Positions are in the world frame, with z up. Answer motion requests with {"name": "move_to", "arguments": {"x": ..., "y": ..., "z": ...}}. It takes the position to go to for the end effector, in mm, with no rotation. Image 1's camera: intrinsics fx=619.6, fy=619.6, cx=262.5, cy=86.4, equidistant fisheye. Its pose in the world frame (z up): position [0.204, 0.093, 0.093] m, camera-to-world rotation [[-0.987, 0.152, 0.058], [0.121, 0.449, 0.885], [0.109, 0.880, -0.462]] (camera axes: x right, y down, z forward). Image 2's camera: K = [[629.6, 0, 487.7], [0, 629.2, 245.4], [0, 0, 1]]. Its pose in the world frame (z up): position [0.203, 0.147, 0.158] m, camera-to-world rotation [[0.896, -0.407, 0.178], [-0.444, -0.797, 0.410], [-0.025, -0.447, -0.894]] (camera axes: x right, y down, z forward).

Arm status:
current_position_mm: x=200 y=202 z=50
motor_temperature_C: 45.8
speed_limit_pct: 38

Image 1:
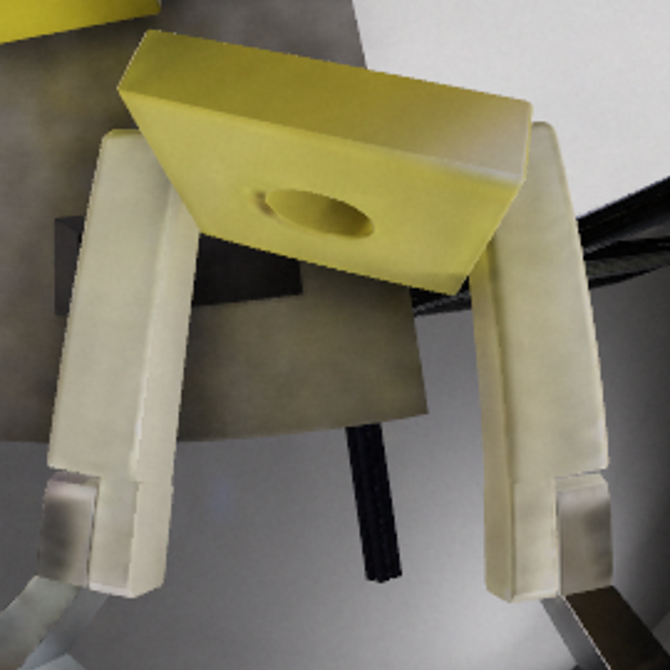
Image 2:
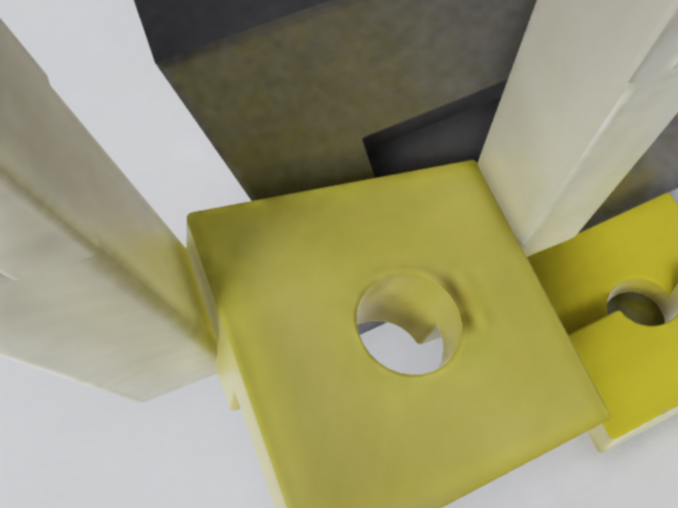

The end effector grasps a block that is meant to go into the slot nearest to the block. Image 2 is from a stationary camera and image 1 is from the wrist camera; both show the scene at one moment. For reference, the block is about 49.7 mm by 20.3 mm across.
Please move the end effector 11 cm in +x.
{"name": "move_to", "arguments": {"x": 310, "y": 202, "z": 50}}
